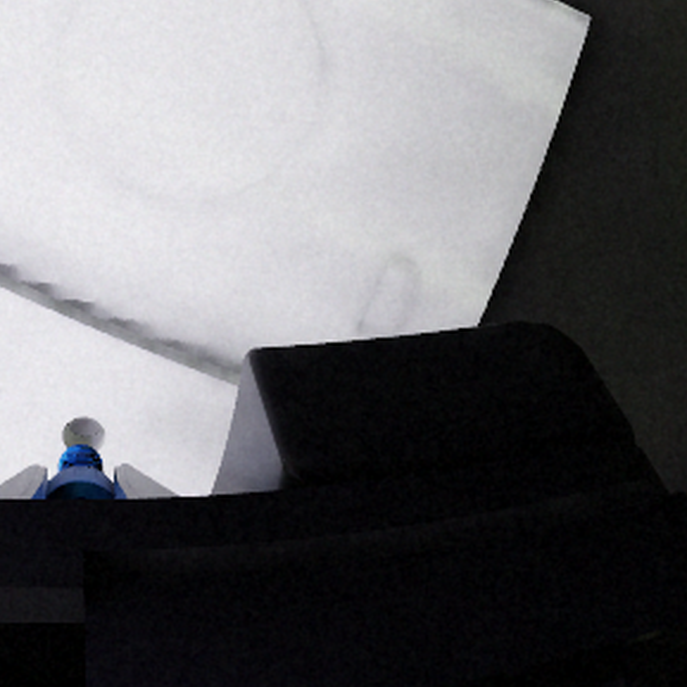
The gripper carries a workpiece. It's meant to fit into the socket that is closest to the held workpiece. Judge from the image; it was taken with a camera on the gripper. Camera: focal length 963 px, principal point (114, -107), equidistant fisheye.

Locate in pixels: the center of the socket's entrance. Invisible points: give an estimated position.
(84, 436)

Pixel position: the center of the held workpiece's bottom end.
(80, 463)

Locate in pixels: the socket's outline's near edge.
(85, 417)

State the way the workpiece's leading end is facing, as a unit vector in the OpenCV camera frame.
[-0.03, 0.27, 0.96]

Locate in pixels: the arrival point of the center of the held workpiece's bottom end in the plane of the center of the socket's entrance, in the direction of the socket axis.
(83, 415)

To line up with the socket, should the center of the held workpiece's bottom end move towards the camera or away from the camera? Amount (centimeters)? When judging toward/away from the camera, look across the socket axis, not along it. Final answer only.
Away, 0.51 cm

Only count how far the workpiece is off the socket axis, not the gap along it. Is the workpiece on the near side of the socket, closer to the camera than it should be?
Yes

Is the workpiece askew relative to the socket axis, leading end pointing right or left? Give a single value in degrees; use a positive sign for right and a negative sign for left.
-0.5

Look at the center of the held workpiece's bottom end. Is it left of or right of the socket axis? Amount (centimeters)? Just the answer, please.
Left, 0.04 cm
